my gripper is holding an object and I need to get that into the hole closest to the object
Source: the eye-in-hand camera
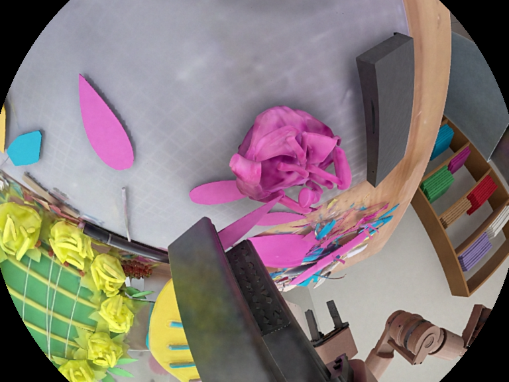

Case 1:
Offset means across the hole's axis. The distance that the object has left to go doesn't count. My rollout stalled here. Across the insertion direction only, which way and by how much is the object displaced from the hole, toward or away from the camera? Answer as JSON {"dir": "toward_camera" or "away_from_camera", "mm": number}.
{"dir": "toward_camera", "mm": 5.1}
